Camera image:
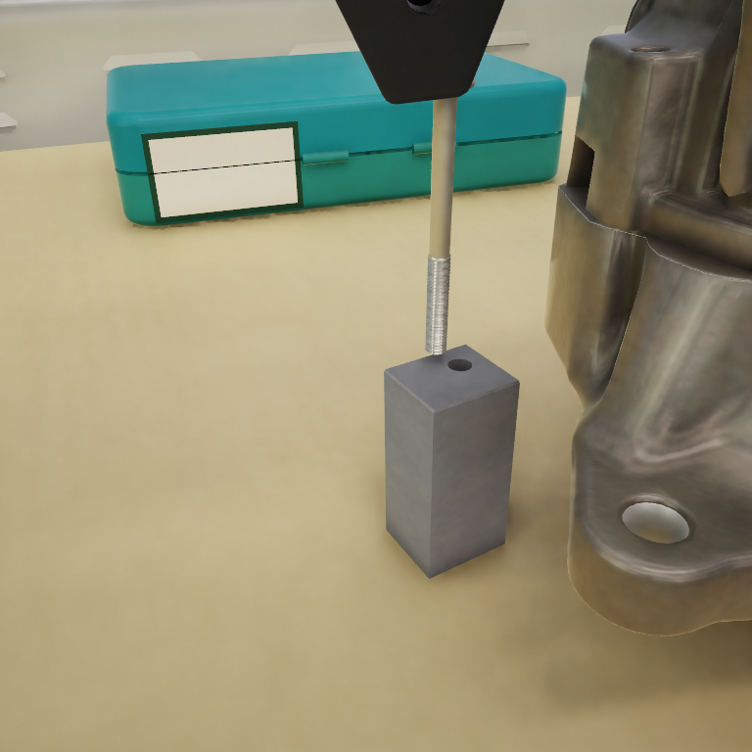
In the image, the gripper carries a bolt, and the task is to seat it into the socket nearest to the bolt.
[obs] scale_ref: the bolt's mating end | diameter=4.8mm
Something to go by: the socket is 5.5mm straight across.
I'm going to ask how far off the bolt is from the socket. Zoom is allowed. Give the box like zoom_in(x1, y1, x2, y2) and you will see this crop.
zoom_in(320, 180, 530, 390)
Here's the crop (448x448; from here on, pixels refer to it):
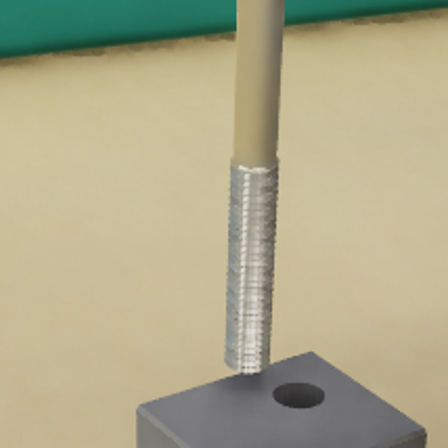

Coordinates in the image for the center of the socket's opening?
(299, 395)

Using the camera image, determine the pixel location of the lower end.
(247, 365)

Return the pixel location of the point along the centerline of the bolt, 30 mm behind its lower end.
(256, 104)

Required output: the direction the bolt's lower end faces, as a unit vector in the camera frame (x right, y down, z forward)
[0.02, 0.80, 0.60]

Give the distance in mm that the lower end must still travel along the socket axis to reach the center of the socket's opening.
2.2 mm

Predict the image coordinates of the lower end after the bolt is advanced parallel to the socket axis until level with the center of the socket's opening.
(246, 383)

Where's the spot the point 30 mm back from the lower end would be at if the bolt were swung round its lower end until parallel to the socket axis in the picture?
(254, 91)

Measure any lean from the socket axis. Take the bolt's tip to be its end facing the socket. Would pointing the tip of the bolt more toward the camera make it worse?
No

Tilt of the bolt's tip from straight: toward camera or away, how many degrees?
Away, 6°

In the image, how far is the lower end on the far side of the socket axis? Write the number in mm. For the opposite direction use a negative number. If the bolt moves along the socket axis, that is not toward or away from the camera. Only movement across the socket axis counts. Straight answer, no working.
2.0

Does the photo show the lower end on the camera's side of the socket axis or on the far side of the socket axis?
far side

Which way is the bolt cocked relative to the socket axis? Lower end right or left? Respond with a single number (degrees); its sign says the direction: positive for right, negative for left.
-1

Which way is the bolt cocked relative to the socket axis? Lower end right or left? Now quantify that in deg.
left, 1 degree
